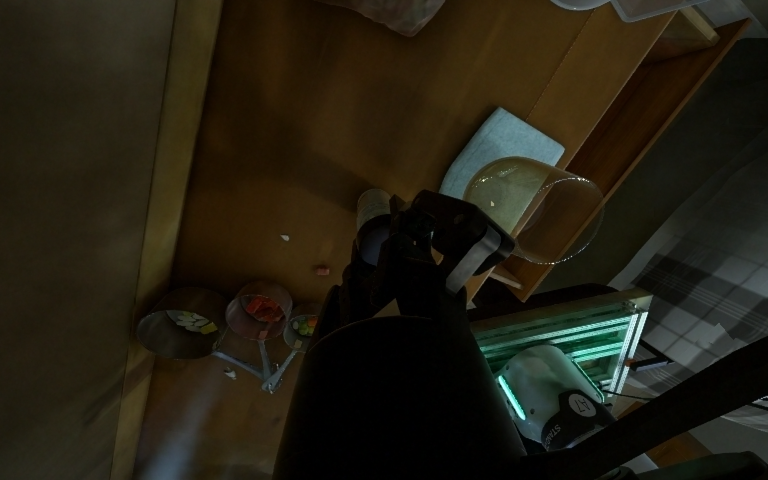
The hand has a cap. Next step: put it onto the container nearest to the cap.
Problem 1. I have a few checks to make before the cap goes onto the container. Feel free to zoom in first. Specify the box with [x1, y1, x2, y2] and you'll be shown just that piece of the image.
[350, 170, 450, 270]
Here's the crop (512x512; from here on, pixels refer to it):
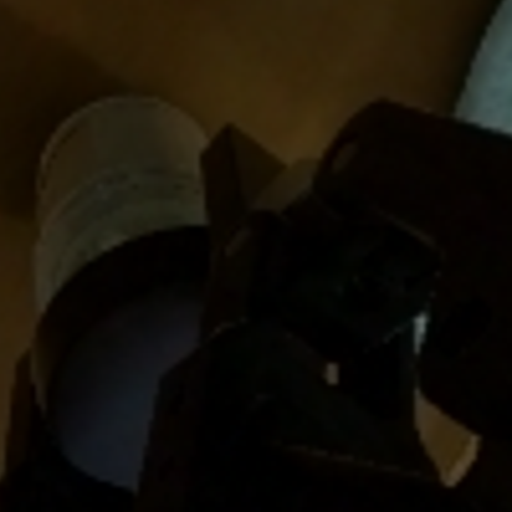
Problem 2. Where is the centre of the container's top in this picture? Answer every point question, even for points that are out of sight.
(159, 313)
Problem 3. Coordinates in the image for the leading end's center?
(170, 340)
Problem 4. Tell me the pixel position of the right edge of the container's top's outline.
(272, 285)
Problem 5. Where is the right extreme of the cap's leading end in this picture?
(304, 297)
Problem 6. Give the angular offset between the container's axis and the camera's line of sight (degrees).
21
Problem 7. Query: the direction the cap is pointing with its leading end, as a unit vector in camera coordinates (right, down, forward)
[-0.26, -0.66, 0.70]
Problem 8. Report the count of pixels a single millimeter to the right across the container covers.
6.0
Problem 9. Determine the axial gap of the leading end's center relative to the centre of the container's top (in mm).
13.6
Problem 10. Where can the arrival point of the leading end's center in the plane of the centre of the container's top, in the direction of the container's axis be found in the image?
(162, 309)
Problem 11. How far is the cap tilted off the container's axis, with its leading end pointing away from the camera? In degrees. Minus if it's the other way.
-22
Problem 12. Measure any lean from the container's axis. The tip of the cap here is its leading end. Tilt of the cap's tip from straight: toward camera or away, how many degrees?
Toward, 22°
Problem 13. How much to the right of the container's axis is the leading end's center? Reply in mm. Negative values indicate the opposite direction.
0.6
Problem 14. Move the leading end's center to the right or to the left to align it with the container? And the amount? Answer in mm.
0.6 mm left
